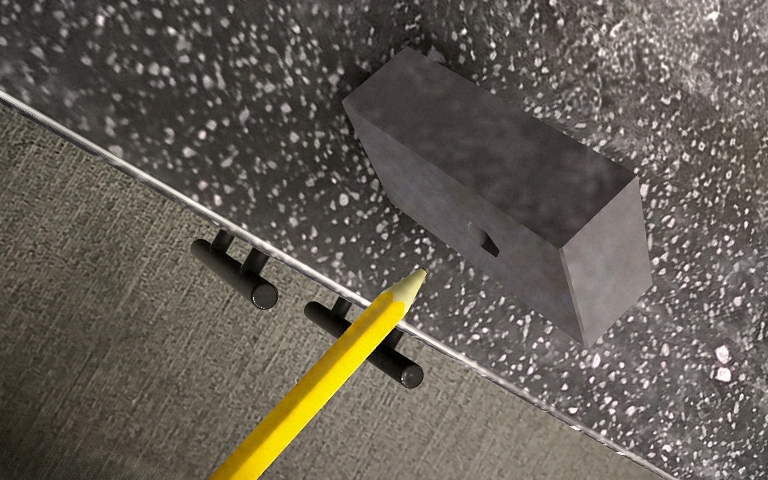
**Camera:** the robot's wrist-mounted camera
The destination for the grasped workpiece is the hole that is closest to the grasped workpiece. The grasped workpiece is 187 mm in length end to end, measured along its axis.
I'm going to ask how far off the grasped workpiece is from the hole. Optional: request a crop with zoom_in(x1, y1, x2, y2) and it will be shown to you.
zoom_in(310, 140, 530, 360)
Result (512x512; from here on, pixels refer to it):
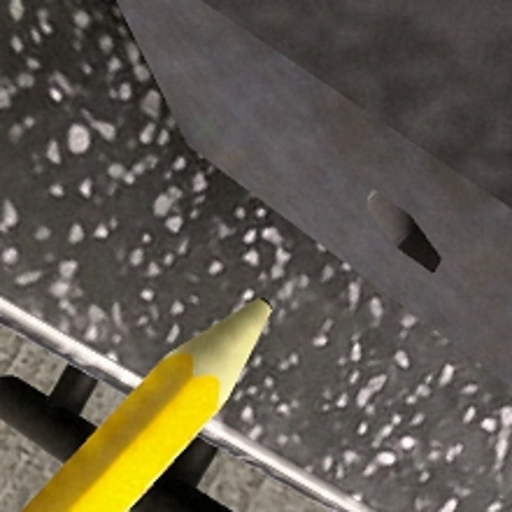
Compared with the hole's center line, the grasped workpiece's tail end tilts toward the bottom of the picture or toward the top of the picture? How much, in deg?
4° down
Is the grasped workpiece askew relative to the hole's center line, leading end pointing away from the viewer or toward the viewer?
Away
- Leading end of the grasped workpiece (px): [266, 302]
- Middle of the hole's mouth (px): [403, 231]
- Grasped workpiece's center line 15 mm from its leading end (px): [164, 414]
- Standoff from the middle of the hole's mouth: 14.8 mm
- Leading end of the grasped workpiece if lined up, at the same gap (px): [293, 333]
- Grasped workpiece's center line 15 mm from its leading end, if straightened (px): [150, 409]
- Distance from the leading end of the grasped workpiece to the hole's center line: 3.9 mm
